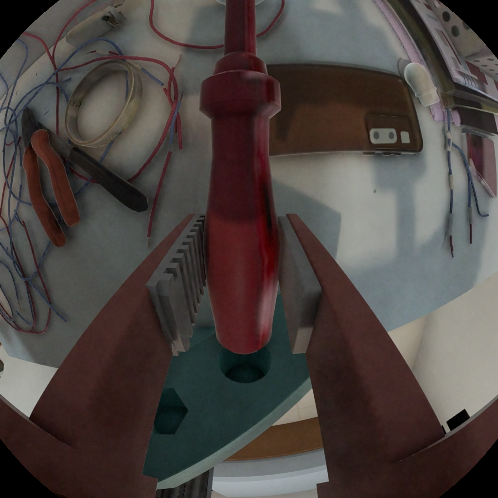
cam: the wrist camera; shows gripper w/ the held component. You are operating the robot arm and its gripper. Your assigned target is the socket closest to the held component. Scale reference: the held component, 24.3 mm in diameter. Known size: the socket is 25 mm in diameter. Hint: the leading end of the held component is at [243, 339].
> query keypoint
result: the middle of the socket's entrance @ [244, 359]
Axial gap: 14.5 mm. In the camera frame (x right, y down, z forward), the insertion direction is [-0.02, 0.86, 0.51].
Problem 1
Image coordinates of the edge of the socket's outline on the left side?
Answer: [217, 358]
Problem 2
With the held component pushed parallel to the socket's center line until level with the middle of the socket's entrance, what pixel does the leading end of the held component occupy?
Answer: [243, 356]
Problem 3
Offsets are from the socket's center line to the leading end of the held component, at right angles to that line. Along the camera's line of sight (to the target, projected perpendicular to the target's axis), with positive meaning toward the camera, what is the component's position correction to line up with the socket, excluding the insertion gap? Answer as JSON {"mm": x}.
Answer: {"mm": 1.8}
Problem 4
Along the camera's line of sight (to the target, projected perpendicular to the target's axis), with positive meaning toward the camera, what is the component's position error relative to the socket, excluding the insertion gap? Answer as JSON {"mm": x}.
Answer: {"mm": -1.8}
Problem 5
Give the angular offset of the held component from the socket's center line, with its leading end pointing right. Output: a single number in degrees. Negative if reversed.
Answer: 1
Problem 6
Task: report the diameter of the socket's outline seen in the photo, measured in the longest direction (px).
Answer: 54 px
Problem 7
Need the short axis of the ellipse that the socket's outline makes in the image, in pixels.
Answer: 45 px
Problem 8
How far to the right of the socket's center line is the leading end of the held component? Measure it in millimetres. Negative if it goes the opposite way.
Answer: -0.4
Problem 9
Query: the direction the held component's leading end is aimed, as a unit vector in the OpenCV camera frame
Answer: [0.00, 0.91, 0.41]
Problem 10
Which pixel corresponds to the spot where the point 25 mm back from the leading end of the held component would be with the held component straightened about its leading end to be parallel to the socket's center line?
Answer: [243, 297]
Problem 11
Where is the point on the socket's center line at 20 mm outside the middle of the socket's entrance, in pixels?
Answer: [244, 335]
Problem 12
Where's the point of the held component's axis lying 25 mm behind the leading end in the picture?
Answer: [242, 291]
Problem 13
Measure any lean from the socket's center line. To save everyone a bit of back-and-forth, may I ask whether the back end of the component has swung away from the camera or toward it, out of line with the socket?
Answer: Away
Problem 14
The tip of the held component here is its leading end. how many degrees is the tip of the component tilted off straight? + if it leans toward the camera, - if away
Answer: +7°
